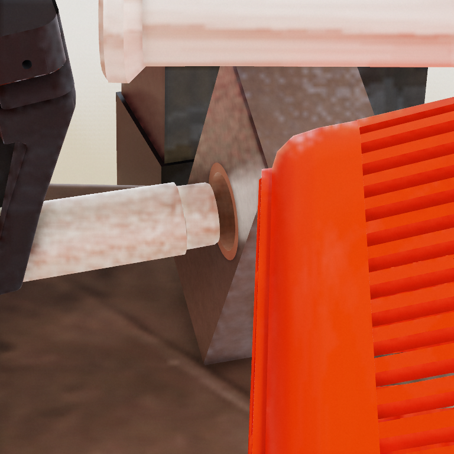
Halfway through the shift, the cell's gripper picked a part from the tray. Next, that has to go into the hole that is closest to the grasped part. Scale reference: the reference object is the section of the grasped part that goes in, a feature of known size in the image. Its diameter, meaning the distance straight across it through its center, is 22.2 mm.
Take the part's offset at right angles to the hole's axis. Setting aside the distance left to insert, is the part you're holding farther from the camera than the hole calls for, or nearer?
Farther
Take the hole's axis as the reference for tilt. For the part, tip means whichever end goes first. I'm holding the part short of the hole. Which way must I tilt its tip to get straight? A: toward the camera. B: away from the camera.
B
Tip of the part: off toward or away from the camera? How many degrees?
Toward, 5°
